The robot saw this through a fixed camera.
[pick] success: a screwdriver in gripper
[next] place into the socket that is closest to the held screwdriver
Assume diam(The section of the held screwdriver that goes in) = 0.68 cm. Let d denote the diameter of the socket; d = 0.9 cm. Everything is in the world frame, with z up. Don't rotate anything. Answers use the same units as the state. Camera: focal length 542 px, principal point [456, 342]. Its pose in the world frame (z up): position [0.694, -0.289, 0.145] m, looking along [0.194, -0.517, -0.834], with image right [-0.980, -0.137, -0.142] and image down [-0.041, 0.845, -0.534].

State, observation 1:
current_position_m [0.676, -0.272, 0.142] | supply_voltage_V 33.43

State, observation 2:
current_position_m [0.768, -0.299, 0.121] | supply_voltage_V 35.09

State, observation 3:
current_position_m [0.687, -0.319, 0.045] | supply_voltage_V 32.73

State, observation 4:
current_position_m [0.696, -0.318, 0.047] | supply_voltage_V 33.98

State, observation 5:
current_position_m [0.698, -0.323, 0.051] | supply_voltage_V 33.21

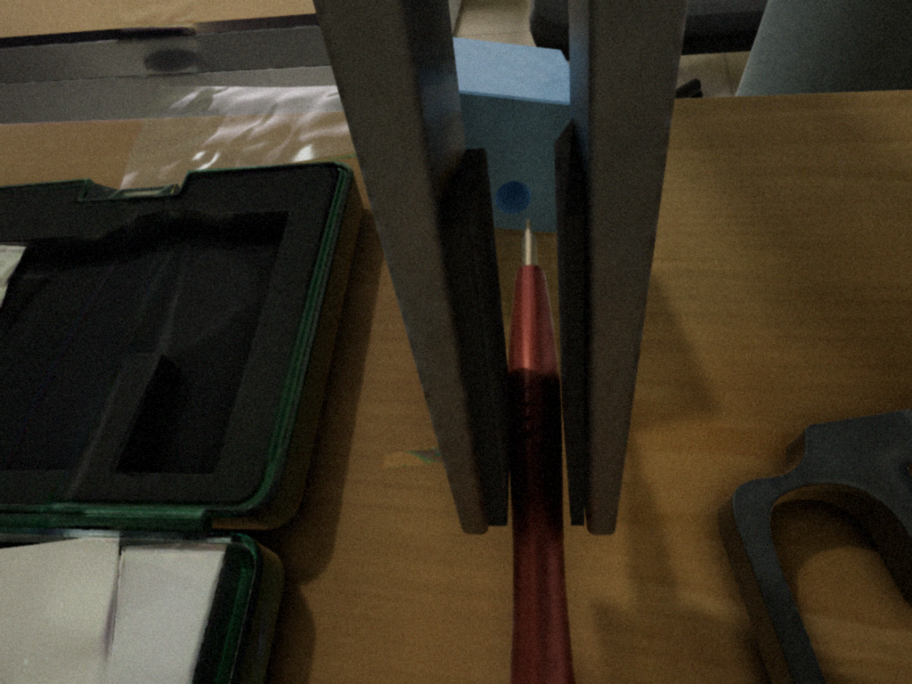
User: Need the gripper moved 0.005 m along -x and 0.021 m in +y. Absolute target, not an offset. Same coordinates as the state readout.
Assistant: [0.693, -0.302, 0.051]
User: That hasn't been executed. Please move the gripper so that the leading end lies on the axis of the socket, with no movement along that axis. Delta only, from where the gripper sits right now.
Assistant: [0.003, 0.000, 0.003]
